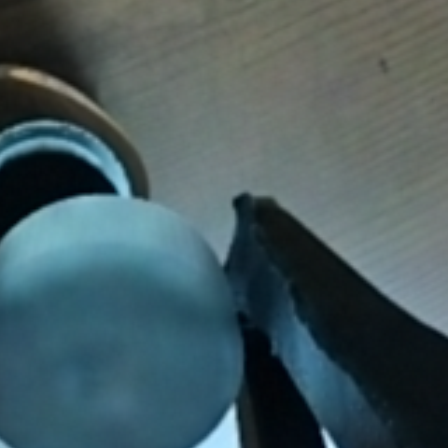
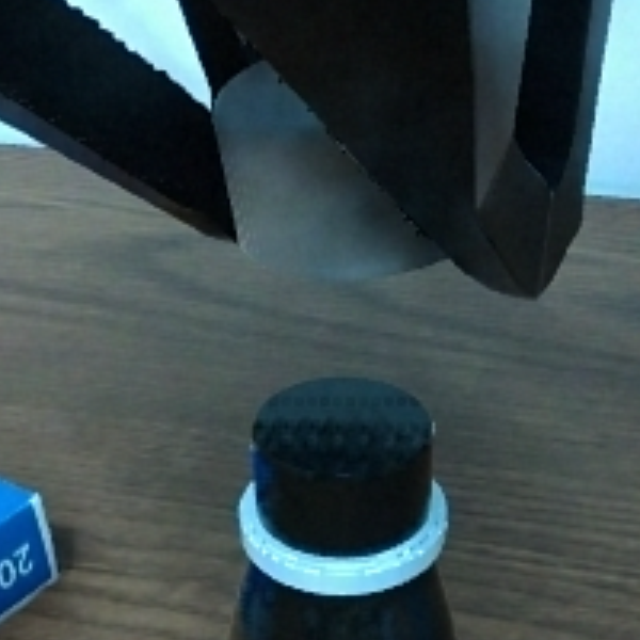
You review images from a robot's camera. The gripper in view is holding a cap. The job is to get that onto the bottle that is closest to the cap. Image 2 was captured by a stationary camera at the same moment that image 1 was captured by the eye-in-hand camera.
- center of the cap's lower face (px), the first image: (103, 310)
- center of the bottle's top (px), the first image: (48, 228)
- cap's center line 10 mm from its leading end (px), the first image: (102, 350)
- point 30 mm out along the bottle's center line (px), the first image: (57, 290)
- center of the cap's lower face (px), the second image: (369, 216)
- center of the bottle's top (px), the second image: (342, 422)
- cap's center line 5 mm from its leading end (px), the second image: (363, 174)
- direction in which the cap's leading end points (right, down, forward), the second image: [0.11, 0.74, 0.66]
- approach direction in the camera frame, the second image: [-0.03, 0.77, 0.64]
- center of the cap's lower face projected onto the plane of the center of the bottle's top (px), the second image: (368, 443)
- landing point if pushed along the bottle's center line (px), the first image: (83, 241)
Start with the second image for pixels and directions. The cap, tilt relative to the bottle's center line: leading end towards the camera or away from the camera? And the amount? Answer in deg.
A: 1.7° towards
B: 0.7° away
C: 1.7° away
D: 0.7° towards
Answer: C
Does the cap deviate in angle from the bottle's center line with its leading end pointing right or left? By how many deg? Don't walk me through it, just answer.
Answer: 8.4° right
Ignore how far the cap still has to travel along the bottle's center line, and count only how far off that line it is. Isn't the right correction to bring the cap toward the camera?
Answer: No
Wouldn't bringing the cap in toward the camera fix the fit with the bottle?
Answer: No
